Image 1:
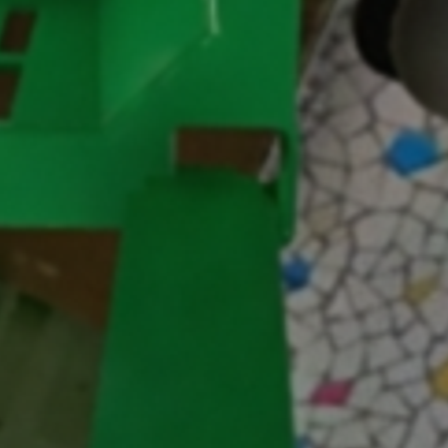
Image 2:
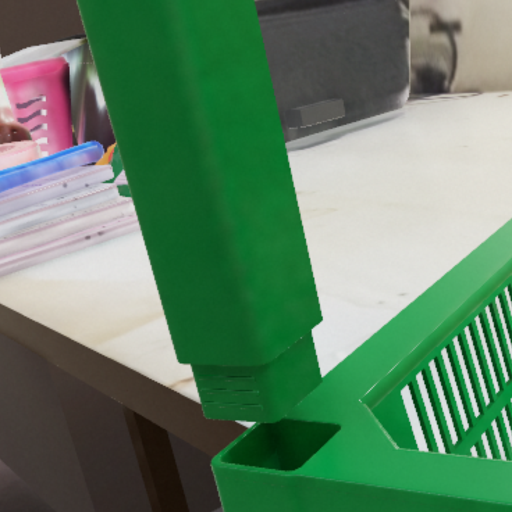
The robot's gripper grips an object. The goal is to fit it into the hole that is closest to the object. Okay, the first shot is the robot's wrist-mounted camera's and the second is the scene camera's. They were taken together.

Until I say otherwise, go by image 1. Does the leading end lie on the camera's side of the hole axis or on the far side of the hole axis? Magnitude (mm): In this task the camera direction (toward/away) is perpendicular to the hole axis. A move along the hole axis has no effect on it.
Far side, 5 mm
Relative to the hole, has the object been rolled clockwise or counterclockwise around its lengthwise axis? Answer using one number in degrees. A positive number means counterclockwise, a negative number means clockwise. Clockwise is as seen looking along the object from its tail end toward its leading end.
1
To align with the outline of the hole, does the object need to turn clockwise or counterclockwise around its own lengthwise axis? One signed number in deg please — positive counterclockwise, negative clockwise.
-1
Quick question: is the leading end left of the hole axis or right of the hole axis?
Left
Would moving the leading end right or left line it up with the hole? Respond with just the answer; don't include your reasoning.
Right
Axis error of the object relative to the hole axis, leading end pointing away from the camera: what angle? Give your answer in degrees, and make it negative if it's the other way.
-1
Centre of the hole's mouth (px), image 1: (228, 184)
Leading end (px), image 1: (203, 230)
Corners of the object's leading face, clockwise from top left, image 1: (145, 174), (262, 175), (260, 284), (147, 283)
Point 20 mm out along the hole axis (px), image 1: (228, 234)
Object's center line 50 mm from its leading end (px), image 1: (198, 395)
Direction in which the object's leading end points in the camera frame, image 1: [-0.01, -0.44, 0.90]
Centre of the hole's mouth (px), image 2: (281, 443)
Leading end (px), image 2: (262, 400)
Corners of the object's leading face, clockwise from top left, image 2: (201, 418), (250, 379), (323, 382), (276, 424)
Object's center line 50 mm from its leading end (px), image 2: (190, 111)
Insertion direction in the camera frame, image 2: [0.19, 0.91, 0.36]
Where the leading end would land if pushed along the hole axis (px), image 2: (269, 432)
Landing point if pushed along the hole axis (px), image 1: (204, 214)
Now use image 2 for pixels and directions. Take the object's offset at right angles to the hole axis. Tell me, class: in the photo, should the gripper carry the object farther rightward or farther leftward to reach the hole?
It should carry it farther rightward.
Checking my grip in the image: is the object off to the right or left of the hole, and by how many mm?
Left, 1 mm
